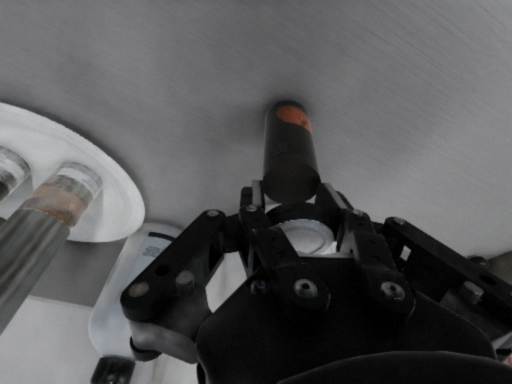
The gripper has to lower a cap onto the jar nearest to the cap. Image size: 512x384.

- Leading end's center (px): (294, 224)
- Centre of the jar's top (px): (290, 185)
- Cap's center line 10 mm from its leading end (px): (296, 238)
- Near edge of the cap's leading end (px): (292, 202)
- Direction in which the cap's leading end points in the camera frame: [-0.02, -0.73, 0.68]
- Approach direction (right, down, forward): [0.05, -0.72, 0.69]
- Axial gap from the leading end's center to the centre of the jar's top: 33.5 mm
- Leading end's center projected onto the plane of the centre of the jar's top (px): (291, 184)
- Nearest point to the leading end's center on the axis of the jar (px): (293, 224)
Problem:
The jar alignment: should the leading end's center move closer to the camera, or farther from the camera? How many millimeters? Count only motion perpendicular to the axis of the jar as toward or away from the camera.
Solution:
Farther, 0.4 mm
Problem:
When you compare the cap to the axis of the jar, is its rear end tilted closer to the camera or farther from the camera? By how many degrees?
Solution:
Farther, 1 degree
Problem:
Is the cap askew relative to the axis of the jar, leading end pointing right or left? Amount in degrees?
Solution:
Left, 4 degrees
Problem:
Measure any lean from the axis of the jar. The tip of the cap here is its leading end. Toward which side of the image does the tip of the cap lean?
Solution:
Left
